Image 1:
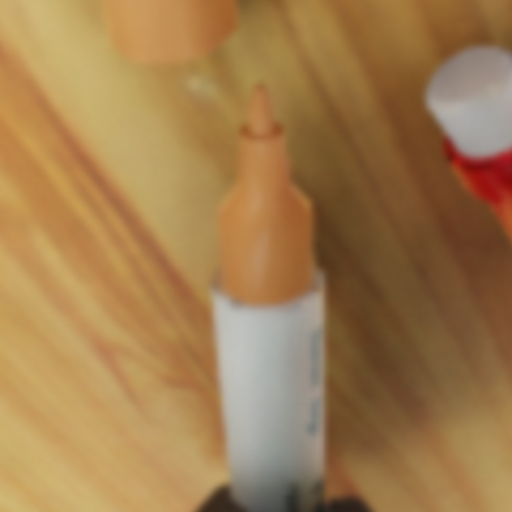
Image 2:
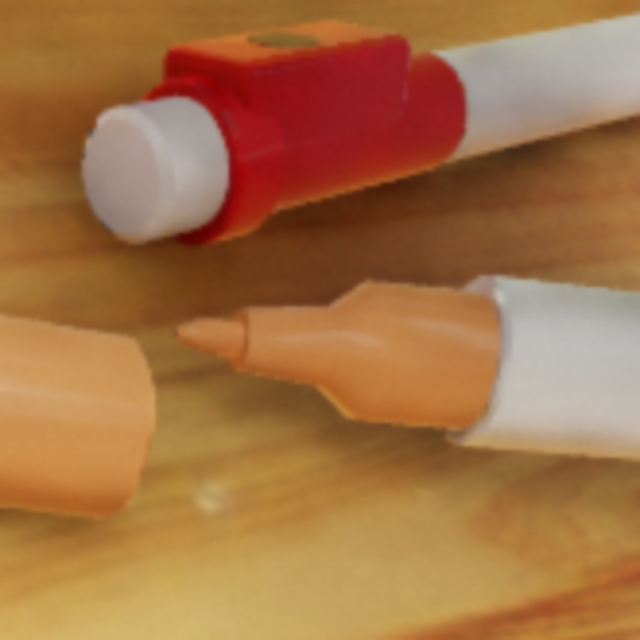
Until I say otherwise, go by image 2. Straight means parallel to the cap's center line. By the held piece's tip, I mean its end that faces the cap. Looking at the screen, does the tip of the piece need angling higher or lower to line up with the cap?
Higher

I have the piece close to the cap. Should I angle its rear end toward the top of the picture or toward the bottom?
Bottom

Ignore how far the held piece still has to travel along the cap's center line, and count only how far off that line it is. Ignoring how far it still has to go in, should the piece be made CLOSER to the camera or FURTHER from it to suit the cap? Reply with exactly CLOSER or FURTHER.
CLOSER

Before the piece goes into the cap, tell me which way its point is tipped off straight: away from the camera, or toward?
Away

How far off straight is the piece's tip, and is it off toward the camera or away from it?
8°, away from the camera

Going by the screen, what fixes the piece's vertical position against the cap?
Bring it lower
